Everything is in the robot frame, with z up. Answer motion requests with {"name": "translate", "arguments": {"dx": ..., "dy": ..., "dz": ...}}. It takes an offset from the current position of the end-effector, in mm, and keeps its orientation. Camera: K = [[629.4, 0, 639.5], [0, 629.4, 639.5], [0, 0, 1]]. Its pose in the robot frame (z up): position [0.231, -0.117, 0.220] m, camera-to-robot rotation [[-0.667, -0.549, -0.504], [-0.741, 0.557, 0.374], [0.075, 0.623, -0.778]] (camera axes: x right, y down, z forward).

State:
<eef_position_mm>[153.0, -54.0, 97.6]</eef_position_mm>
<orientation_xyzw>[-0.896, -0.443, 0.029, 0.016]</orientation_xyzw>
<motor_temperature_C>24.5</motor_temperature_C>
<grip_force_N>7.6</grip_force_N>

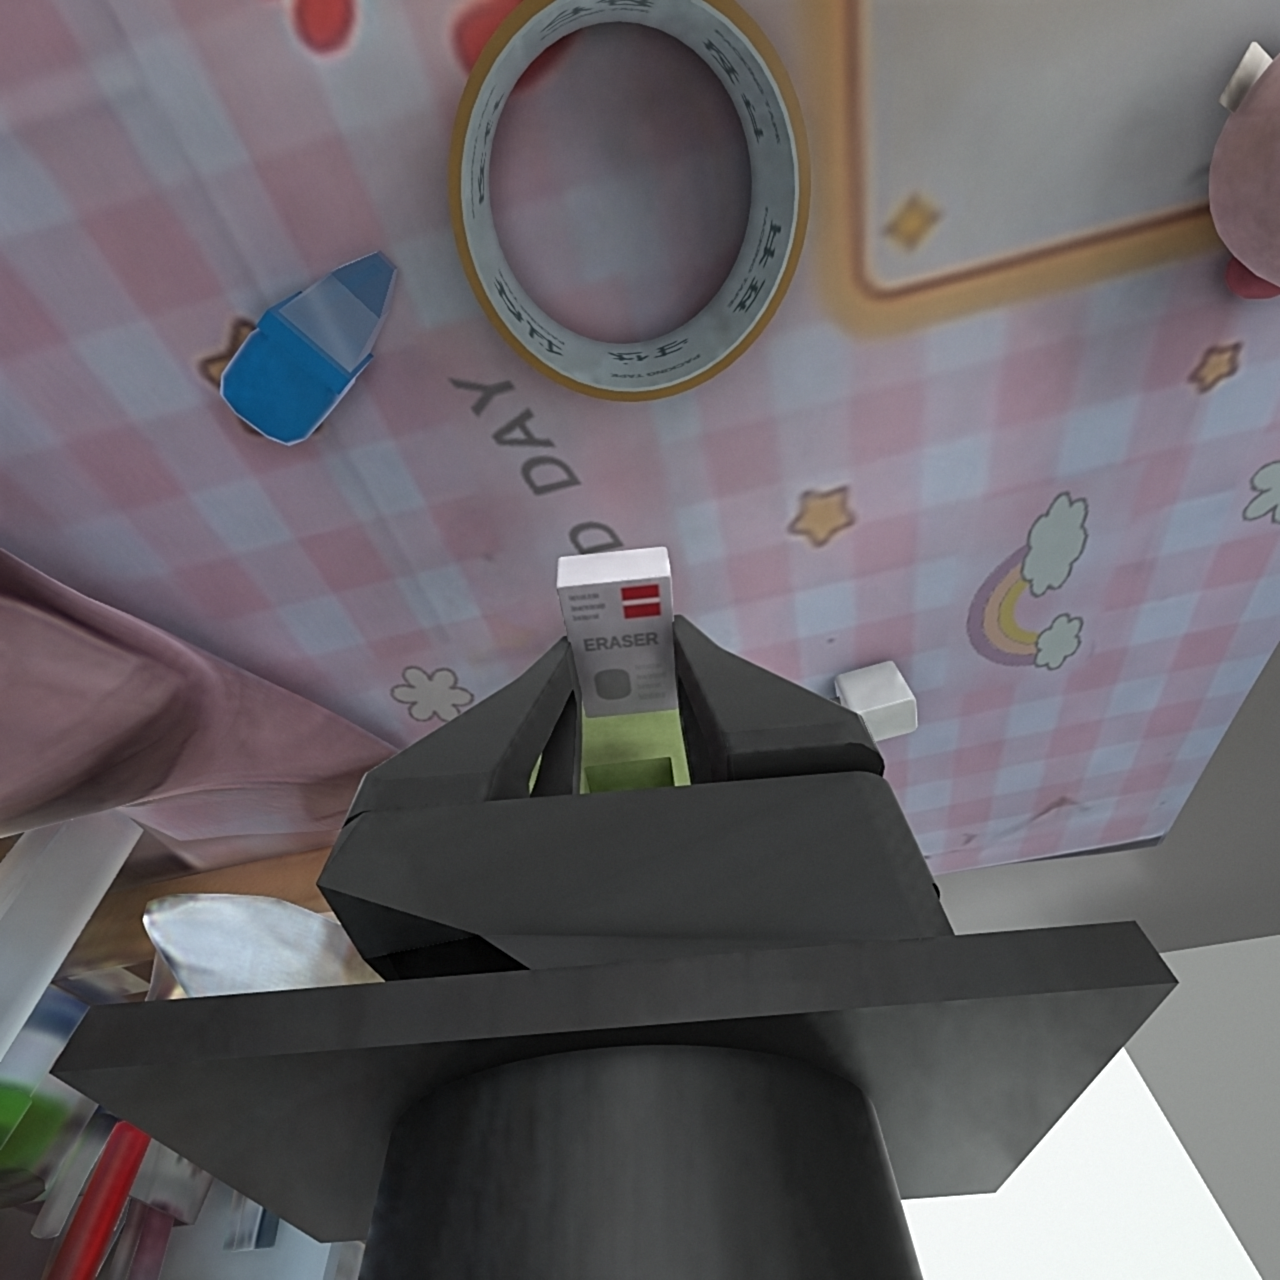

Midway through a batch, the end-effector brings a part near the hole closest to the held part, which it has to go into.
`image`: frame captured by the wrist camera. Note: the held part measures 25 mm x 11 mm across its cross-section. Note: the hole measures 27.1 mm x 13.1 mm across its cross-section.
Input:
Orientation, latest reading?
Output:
[-0.896, -0.443, 0.029, 0.016]
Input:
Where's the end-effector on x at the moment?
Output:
153.0
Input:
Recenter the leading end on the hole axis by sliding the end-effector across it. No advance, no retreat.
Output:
{"name": "translate", "arguments": {"dx": 2.4, "dy": 3.2, "dz": 1.0}}
